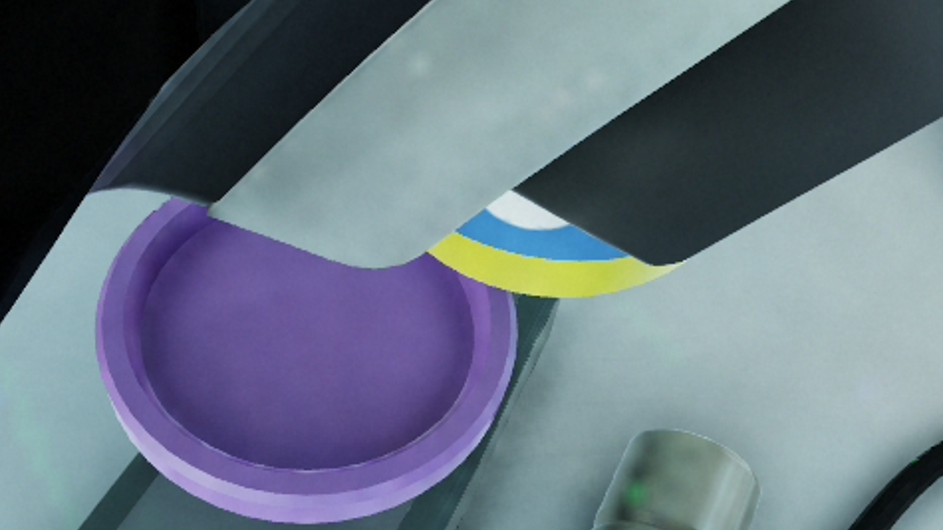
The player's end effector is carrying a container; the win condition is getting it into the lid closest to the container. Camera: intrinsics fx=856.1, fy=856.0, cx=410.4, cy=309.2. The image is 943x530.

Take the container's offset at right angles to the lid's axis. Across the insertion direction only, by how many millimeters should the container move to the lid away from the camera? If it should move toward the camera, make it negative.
-7.9 mm
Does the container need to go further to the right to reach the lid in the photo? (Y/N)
N
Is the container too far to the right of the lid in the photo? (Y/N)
Y
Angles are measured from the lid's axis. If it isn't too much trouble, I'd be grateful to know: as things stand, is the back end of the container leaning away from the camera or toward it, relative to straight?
Toward
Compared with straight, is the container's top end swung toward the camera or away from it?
The top end is swung toward the camera.
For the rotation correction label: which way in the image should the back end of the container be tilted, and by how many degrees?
Right, 5°
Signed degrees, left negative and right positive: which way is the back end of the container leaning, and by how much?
-5°
